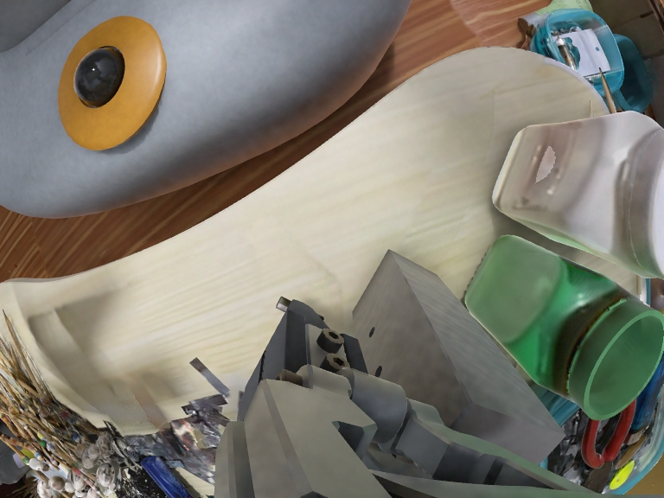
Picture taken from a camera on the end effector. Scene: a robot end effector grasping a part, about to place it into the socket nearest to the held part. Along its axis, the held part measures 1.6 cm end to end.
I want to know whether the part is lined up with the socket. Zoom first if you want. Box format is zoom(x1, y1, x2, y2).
zoom(260, 280, 420, 440)
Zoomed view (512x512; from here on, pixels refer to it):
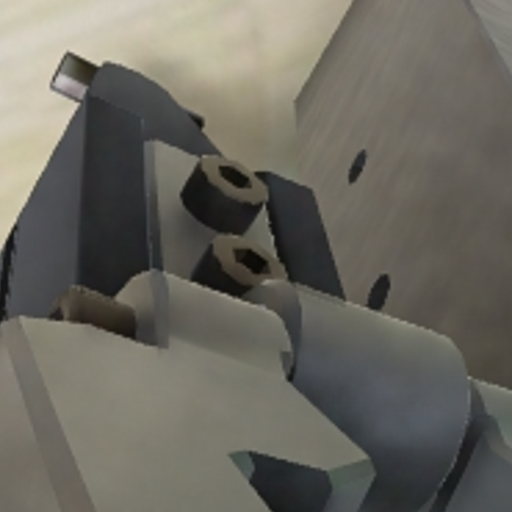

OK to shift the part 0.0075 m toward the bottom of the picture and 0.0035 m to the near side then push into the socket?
No. Tilt the part's back end 4° to the far side, pivoting on its leading end. Then make that move, and push it straight in.

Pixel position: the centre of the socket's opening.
(377, 295)

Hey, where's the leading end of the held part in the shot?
(195, 136)

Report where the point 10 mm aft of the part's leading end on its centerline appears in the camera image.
(112, 96)

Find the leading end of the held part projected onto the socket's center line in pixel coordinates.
(168, 201)

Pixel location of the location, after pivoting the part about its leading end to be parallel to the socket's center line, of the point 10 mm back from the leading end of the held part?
(112, 95)

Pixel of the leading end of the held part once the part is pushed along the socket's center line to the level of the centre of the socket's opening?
(396, 230)
